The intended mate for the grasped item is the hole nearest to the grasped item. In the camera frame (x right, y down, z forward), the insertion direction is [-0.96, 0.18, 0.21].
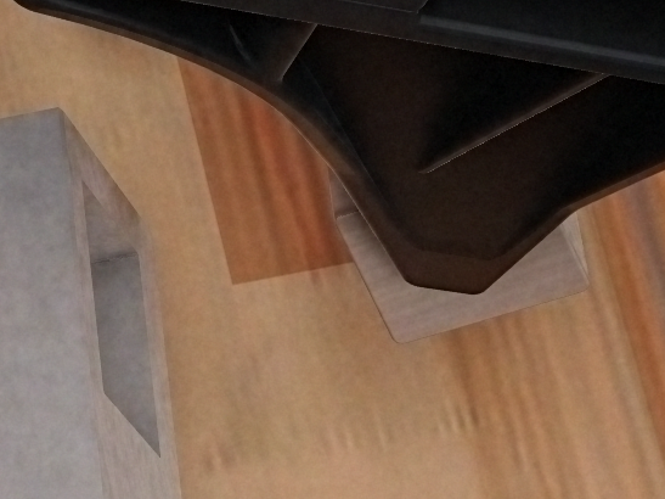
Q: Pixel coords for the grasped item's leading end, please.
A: (353, 207)

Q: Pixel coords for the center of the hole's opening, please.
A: (121, 320)

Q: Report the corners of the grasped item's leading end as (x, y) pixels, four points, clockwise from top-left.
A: (310, 67), (373, 197), (395, 347), (331, 219)

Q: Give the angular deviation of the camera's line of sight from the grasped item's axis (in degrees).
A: 81 degrees

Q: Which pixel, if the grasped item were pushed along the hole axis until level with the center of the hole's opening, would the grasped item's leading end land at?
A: (111, 254)

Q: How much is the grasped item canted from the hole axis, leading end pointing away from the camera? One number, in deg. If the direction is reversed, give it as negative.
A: 1

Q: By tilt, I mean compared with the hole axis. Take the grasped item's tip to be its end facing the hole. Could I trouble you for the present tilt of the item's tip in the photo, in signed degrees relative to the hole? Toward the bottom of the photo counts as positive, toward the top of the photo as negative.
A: +6°

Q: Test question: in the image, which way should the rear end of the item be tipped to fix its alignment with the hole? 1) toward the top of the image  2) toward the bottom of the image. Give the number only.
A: 2

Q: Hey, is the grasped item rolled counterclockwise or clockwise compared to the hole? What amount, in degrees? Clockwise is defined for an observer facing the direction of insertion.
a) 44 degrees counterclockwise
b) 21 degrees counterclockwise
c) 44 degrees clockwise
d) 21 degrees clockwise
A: d

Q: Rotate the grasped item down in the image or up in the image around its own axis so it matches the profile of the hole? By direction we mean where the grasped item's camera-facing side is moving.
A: Down
